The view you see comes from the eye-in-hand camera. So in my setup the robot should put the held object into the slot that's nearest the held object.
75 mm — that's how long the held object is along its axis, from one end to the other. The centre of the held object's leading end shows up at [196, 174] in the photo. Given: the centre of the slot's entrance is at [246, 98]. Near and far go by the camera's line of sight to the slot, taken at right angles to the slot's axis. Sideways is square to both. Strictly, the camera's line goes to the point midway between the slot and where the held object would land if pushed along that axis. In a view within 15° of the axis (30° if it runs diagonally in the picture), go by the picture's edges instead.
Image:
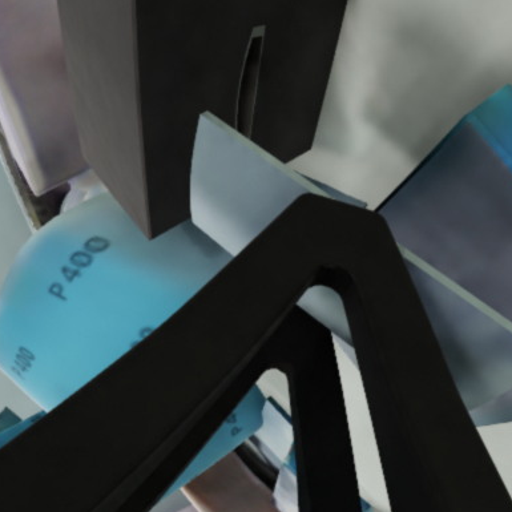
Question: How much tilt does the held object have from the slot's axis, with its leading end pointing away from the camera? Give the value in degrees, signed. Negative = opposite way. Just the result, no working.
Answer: -8

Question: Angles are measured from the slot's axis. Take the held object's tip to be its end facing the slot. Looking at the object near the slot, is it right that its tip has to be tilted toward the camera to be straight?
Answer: No

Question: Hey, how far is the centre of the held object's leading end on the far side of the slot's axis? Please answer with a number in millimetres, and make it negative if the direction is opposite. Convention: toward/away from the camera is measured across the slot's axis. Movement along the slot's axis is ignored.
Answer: -16.7

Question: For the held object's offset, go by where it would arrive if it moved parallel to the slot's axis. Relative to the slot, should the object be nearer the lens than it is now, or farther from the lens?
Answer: Farther

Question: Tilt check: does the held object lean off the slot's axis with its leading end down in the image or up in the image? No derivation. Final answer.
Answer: Down

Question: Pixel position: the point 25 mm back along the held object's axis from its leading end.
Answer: [289, 244]

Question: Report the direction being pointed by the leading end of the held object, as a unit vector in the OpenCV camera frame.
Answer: [-0.76, -0.55, 0.35]

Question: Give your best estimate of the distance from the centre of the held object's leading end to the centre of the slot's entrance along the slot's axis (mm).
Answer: 14.9

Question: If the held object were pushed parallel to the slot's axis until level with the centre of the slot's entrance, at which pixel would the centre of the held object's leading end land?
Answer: [158, 136]
